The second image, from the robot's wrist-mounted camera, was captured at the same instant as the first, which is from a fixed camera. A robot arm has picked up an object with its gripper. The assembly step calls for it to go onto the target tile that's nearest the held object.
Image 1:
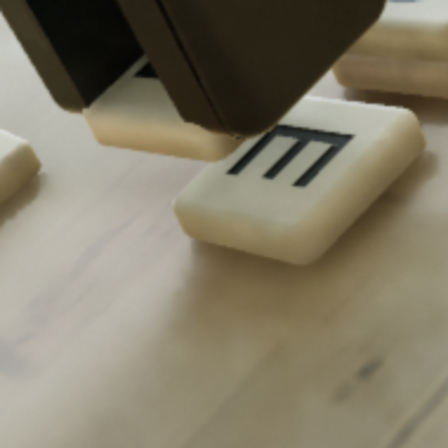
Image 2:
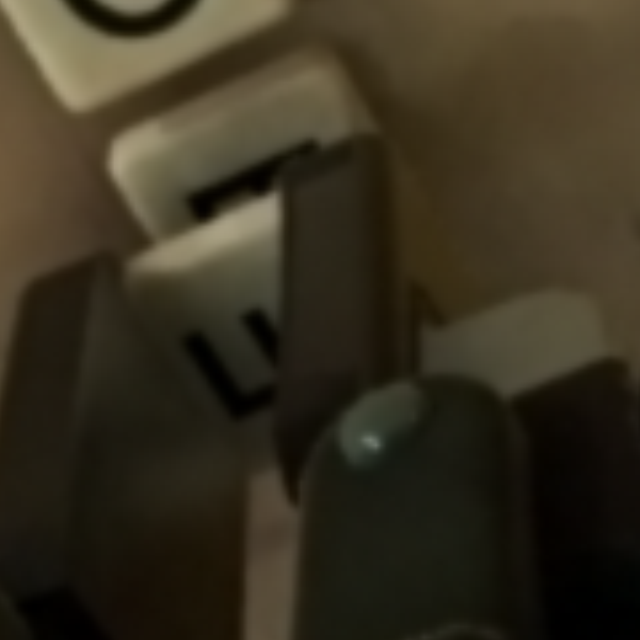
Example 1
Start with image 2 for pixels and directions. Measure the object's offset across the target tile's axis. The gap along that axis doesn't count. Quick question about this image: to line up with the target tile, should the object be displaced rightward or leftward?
It should be displaced leftward.
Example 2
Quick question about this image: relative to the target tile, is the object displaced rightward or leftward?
It's displaced rightward.
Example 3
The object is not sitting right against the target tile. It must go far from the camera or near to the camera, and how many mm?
Near to the camera, by 3 mm.
